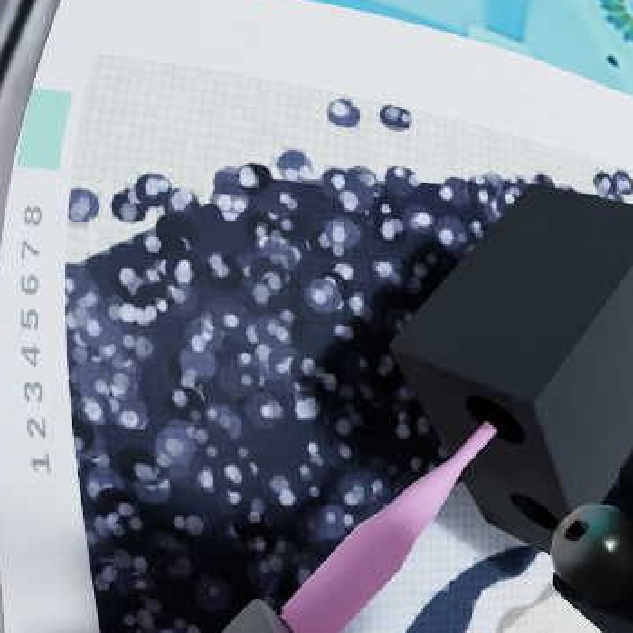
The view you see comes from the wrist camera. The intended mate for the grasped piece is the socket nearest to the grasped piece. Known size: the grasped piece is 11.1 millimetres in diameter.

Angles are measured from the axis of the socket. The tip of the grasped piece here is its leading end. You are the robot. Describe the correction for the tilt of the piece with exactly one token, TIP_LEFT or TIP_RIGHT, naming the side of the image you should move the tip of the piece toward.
TIP_LEFT
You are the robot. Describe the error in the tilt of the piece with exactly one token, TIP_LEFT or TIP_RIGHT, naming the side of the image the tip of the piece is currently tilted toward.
TIP_RIGHT
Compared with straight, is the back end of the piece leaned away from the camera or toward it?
Away from the camera
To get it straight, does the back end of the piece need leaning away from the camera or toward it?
Toward the camera
